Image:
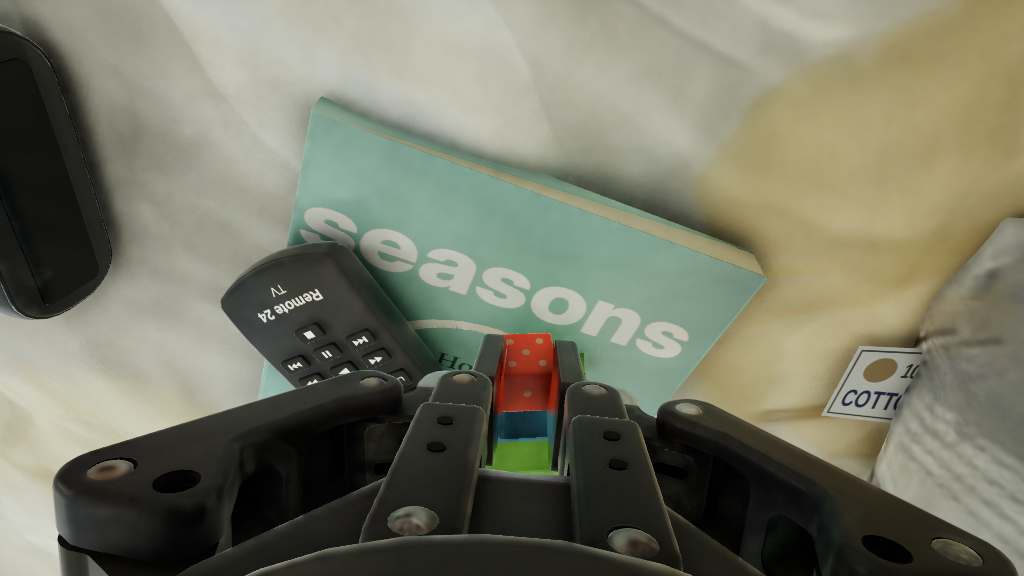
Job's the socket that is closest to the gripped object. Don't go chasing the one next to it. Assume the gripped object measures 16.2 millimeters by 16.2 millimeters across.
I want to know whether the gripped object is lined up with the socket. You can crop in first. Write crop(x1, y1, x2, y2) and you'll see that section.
crop(450, 330, 600, 480)
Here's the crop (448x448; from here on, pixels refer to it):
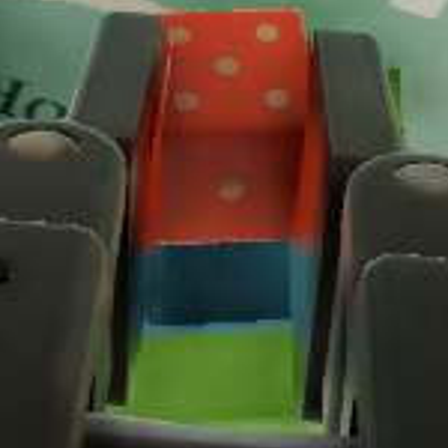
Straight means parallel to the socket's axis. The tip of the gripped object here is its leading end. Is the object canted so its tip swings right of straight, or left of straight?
Left
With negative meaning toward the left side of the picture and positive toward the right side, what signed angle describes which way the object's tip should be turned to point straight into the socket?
+15.5°
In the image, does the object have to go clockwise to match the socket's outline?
Yes.
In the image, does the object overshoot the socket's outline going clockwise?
No.
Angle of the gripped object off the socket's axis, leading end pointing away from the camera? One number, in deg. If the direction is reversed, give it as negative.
-9.5
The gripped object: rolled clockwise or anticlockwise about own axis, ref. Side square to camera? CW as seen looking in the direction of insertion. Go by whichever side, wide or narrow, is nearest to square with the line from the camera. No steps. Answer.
Anticlockwise
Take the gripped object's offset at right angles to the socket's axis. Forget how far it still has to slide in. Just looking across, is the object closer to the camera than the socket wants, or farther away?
closer
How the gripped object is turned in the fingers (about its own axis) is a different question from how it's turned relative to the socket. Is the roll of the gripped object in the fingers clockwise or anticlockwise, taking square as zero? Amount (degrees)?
Anticlockwise, 9.2 deg
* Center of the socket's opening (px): (229, 242)
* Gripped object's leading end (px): (218, 182)
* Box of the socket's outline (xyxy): [143, 159, 317, 327]
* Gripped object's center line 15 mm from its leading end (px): (226, 74)
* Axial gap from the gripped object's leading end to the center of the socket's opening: 19.6 mm
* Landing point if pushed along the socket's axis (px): (247, 266)
